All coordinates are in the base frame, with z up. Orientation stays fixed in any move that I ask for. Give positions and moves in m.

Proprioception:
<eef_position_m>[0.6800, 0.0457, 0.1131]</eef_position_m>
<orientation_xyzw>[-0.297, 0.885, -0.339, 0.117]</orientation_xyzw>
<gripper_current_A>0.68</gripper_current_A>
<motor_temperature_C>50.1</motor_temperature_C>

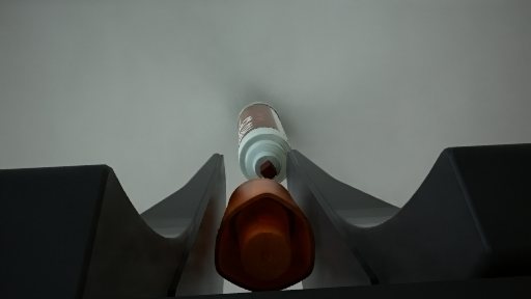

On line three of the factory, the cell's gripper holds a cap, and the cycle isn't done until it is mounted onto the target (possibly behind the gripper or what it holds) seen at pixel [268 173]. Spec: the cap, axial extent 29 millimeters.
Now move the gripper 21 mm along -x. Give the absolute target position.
[0.6590, 0.0457, 0.1131]
